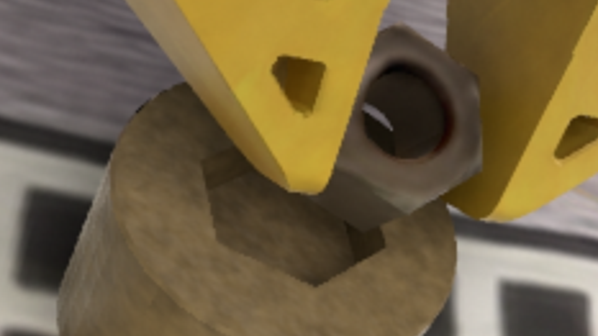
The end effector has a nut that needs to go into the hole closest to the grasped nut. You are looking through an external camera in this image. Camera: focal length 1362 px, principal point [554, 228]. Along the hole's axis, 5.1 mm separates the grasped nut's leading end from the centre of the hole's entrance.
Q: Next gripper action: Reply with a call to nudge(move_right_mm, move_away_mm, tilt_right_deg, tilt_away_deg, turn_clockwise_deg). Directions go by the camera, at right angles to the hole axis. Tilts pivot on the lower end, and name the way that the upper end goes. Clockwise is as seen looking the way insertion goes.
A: nudge(-2.6, -8.3, -14, 23, 0)

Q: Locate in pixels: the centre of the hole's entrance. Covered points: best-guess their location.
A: [295, 204]

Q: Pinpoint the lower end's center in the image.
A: [357, 141]

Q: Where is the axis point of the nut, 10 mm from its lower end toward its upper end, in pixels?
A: [395, 120]

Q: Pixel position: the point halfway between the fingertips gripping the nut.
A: [389, 196]

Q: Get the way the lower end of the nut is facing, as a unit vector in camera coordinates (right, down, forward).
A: [-0.53, 0.17, 0.83]

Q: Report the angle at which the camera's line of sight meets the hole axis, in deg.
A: 44°

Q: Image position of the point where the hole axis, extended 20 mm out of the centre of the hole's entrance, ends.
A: [361, 83]

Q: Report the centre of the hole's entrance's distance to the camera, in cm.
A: 15.3 cm

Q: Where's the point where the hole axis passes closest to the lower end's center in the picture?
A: [310, 175]

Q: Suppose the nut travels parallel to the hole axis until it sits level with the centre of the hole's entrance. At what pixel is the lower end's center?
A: [340, 170]
